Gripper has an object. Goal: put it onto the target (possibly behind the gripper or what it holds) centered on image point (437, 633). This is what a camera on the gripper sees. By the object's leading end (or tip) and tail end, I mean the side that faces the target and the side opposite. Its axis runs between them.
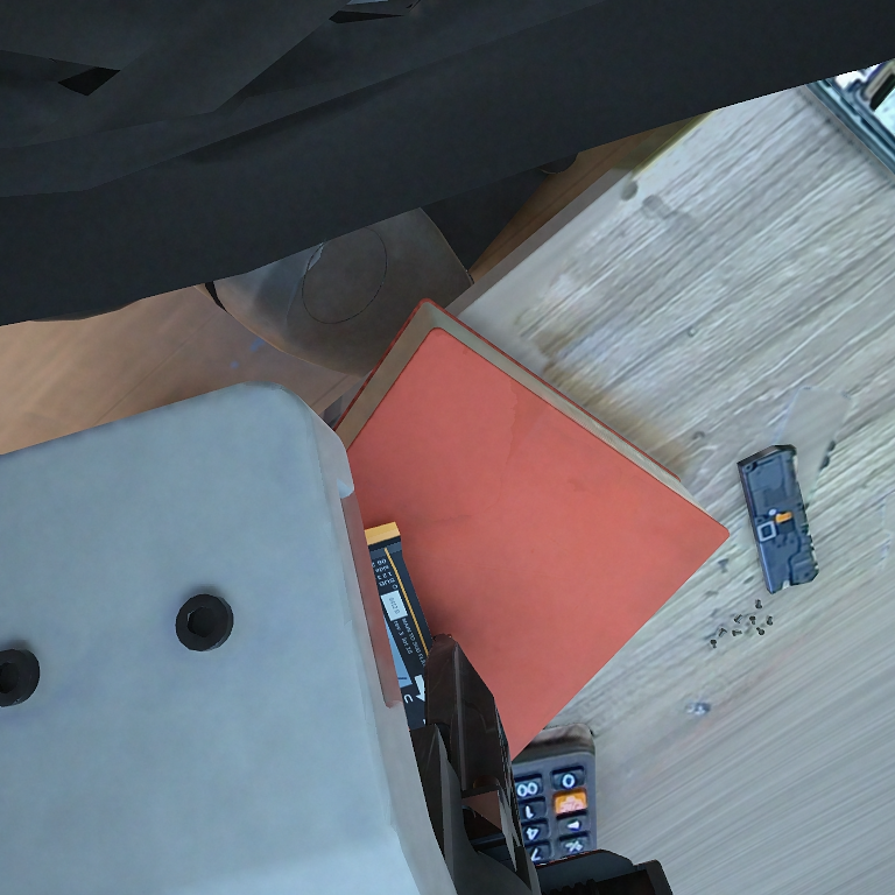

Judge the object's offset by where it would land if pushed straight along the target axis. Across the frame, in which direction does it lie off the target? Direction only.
left

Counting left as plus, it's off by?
10.2 mm

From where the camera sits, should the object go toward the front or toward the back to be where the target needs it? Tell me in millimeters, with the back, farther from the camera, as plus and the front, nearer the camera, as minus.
+0.9 mm
